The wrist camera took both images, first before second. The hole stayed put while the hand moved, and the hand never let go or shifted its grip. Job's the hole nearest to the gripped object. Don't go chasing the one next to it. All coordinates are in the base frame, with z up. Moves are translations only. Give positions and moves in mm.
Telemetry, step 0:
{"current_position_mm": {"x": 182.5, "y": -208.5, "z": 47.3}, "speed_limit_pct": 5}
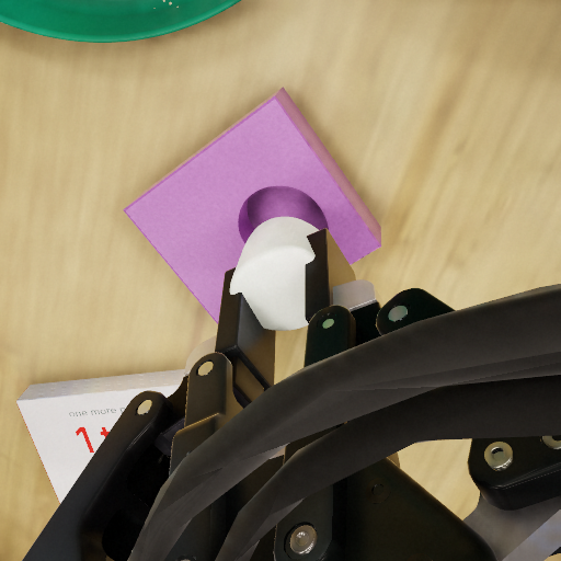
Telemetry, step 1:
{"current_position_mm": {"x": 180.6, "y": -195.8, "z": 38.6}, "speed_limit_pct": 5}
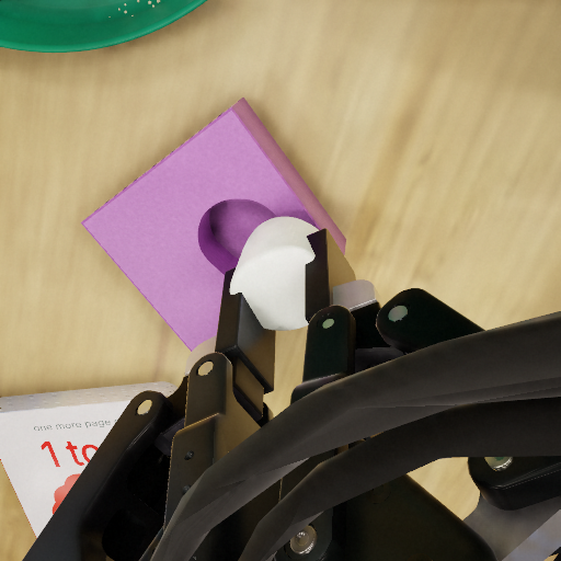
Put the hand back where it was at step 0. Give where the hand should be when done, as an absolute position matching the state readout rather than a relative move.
{"x": 182.5, "y": -208.5, "z": 47.3}
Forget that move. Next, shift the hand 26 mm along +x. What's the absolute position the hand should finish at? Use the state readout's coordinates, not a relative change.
{"x": 206.6, "y": -195.8, "z": 38.6}
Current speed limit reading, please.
5%
